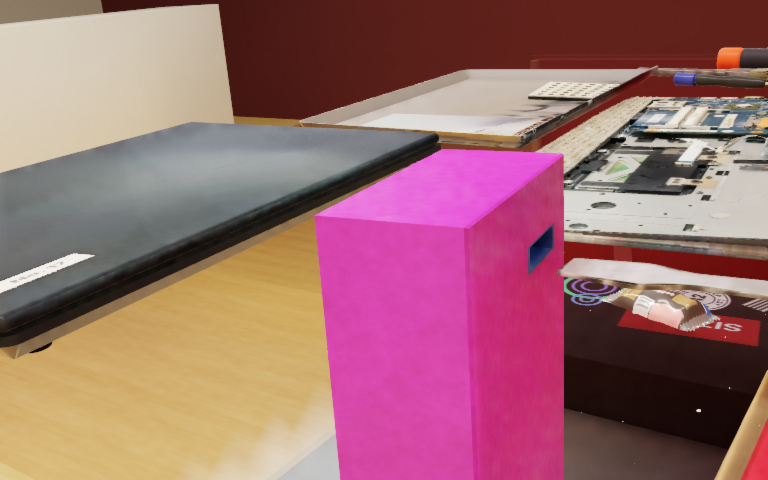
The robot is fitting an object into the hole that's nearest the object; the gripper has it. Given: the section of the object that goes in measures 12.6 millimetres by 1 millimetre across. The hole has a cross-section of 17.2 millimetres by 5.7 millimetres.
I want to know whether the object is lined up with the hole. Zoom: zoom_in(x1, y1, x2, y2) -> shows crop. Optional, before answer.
zoom_in(358, 60, 768, 470)
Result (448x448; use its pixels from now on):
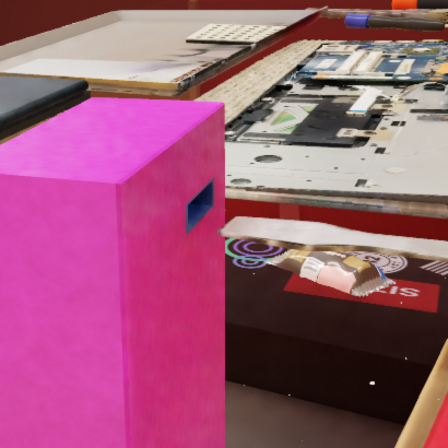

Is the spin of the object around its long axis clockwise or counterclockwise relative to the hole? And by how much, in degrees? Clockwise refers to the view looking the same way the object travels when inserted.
clockwise, 1 degree

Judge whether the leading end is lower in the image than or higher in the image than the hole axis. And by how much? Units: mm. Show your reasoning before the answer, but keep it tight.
Leading end at [223, 225], hole at [200, 205]
Gap along the axis ≈ 7.8 mm
Pushed straight in, it lands at [184, 221]
Its miss has a component of 17.8 px down in the image
Scale that way ≈ 4.91 px/mm
Offset = 17.8 / 4.91 = 3.6 mm
=> lower, 3.6 mm

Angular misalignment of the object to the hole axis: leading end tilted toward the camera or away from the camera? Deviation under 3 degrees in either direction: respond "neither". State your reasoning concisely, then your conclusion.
If it were straight, the object would be seen about 75° from end-on
It's seen about 75° from end-on
Its rear end leans 75 - 75 = 0°
=> neither

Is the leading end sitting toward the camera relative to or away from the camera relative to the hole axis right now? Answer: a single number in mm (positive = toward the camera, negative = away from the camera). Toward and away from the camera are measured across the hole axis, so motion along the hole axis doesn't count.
10.1

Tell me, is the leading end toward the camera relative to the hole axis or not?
yes

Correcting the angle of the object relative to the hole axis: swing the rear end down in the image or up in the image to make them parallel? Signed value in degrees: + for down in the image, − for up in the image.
-1

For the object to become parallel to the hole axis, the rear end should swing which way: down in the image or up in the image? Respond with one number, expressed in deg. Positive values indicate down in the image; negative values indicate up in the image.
-1

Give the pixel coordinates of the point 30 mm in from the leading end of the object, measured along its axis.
[387, 244]

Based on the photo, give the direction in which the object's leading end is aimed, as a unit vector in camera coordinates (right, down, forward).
[-0.89, -0.10, 0.45]

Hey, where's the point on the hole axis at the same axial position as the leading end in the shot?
[237, 208]
